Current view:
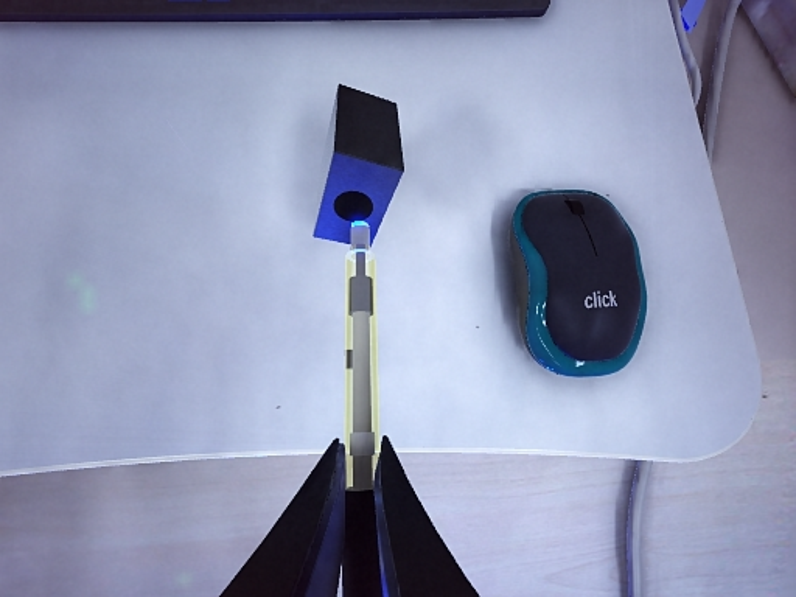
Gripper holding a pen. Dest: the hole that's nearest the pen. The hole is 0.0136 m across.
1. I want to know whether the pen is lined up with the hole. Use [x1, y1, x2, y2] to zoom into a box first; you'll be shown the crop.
[280, 160, 460, 340]
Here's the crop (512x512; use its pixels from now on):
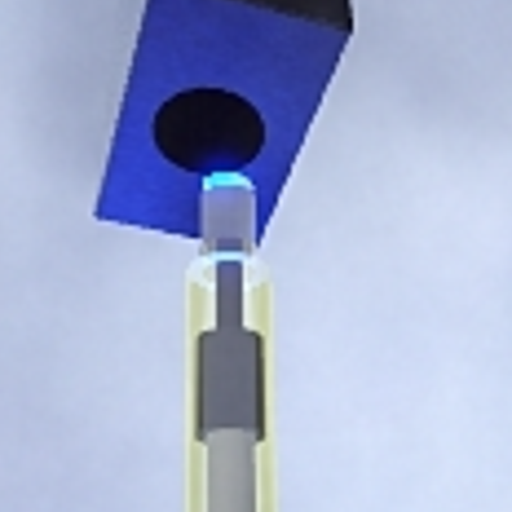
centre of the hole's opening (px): [209, 133]
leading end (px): [228, 187]
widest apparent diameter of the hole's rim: 114 px
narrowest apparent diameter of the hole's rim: 87 px
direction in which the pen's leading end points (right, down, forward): [-0.05, -0.93, 0.36]
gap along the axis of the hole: 8 mm
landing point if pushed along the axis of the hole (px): [228, 139]
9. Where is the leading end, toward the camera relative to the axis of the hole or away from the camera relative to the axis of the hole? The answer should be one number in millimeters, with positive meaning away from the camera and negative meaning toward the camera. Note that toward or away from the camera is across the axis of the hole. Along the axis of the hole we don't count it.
1
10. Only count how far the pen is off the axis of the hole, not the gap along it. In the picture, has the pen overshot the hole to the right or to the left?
It has overshot to the right.
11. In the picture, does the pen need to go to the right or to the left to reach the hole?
It needs to go to the left.
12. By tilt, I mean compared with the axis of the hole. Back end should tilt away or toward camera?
toward
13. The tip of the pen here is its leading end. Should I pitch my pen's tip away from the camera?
Yes.
